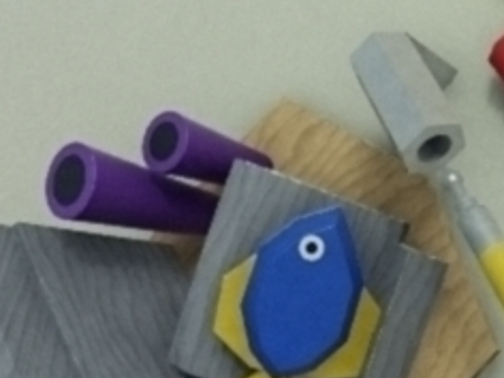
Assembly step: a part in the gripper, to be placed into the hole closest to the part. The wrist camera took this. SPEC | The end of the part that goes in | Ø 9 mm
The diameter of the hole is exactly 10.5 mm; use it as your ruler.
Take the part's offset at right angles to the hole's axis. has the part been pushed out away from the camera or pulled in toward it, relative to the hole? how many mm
pulled in toward the camera, 2.1 mm

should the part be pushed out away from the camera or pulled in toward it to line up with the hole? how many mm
pushed out away from the camera, 2.1 mm

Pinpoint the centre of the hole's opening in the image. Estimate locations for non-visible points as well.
(434, 148)

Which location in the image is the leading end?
(445, 168)

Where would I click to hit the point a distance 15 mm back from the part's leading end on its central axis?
(469, 210)

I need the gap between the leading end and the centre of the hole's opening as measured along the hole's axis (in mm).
9.2

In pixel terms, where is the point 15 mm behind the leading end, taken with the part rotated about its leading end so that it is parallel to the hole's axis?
(469, 209)

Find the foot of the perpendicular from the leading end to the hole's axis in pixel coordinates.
(448, 172)

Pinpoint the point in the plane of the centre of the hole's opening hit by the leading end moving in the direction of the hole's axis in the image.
(431, 145)
